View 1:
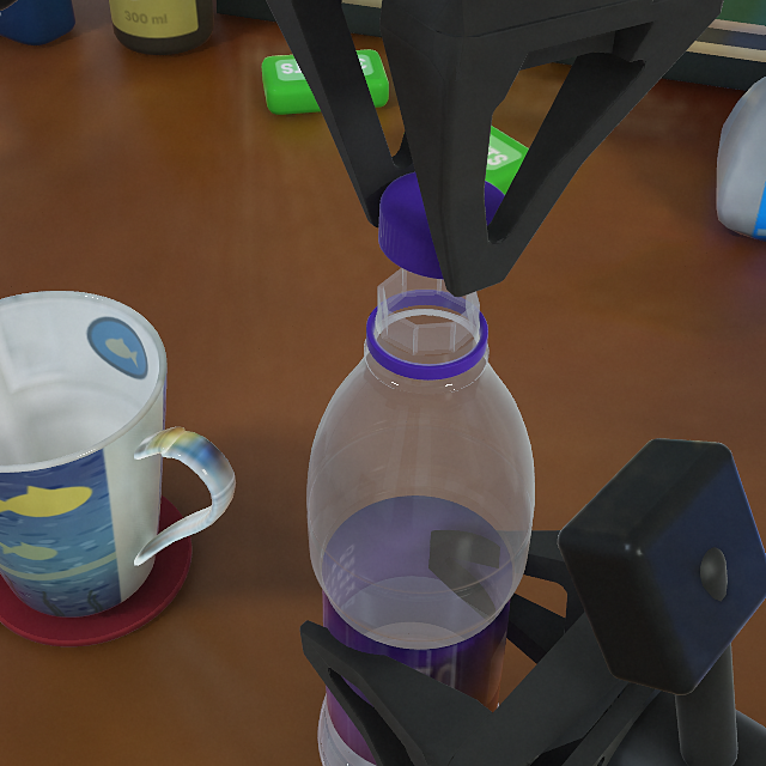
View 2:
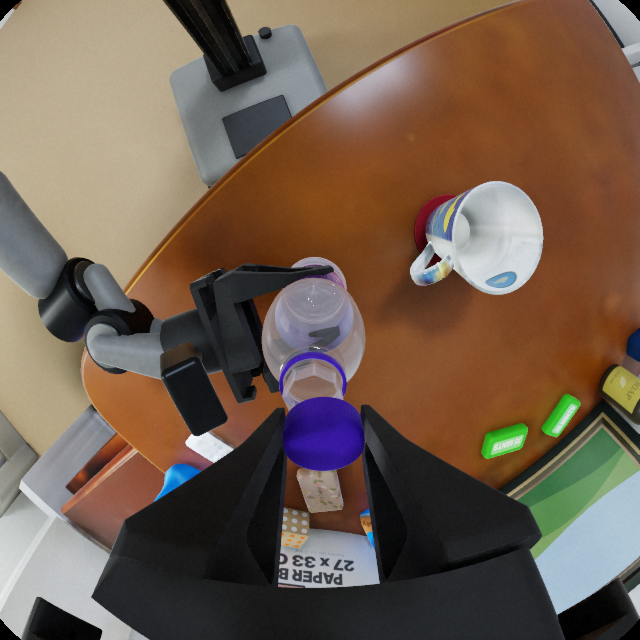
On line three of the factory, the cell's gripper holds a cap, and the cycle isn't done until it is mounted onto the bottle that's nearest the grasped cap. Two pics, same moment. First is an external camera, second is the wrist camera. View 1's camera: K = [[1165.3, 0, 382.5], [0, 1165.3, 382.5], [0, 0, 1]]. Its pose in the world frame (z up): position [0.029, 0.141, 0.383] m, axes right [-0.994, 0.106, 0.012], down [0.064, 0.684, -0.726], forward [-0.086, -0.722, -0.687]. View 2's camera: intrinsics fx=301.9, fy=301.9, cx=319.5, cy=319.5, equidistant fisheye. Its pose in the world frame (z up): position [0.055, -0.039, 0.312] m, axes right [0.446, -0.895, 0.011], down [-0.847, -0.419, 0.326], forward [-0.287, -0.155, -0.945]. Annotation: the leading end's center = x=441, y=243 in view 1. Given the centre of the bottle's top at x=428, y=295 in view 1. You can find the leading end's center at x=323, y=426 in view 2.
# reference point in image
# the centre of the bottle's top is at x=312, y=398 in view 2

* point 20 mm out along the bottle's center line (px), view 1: x=432, y=225
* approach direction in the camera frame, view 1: [-0.01, 0.73, 0.69]
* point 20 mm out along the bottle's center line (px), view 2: x=312, y=430
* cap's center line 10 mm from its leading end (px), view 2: x=323, y=445
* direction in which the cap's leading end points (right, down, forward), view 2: [-0.02, -0.40, 0.92]
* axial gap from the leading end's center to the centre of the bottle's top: 10 mm
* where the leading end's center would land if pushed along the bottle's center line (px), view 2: x=322, y=410
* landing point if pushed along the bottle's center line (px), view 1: x=439, y=277
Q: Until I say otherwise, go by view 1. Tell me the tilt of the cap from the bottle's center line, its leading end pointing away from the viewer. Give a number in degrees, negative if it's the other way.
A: -3
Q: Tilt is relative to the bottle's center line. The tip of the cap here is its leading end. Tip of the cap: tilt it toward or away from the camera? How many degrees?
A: Away, 3°
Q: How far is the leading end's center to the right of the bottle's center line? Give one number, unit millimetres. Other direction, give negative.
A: 2
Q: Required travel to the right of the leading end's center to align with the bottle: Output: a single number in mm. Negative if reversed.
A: -2
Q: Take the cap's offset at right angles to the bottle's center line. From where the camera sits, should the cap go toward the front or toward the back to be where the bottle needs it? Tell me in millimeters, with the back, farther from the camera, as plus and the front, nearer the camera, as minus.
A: -7 mm
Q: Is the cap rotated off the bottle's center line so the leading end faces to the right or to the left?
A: left
